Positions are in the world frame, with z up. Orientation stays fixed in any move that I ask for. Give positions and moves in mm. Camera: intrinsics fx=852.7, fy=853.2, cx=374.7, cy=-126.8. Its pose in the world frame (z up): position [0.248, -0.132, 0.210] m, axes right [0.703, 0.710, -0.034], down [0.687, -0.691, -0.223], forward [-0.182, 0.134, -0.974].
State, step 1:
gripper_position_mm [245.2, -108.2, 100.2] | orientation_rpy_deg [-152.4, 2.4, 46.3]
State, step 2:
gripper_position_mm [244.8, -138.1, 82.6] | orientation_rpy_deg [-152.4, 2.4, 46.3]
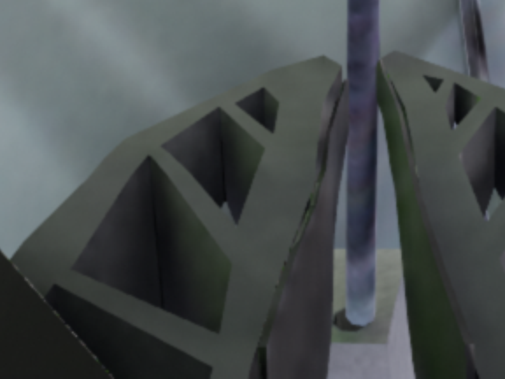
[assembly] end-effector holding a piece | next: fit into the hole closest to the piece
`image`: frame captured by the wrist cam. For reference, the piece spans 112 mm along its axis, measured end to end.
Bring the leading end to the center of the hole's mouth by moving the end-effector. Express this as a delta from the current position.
[0.1, -2.2, -3.6]
